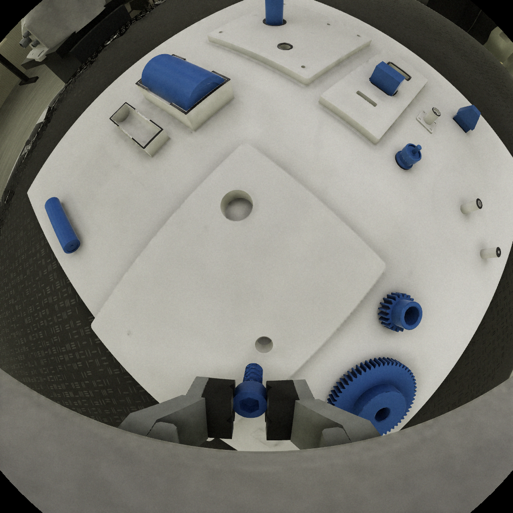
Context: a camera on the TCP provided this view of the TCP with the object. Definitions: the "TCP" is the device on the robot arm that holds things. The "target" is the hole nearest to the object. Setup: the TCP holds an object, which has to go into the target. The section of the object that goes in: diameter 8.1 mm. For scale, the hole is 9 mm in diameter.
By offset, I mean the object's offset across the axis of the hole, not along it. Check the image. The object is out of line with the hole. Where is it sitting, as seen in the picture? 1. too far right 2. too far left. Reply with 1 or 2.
2

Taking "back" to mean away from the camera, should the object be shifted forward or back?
forward

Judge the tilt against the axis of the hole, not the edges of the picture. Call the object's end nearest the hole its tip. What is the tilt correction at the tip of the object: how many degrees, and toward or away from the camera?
3° away from the camera

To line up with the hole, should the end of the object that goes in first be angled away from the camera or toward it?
away

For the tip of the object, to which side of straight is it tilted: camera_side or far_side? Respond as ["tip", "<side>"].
["tip", "camera_side"]
